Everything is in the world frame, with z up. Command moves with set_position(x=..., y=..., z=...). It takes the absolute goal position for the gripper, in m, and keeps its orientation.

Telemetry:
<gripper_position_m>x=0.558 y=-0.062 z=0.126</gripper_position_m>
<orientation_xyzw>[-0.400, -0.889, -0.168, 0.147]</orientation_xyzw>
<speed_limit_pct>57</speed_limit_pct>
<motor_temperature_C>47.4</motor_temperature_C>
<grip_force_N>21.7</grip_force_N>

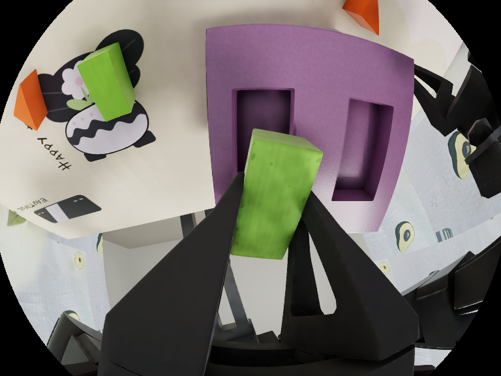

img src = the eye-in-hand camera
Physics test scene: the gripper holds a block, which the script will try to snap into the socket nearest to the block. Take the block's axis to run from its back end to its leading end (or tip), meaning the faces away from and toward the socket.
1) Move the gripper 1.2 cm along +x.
set_position(x=0.570, y=-0.062, z=0.126)
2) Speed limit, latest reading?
57%
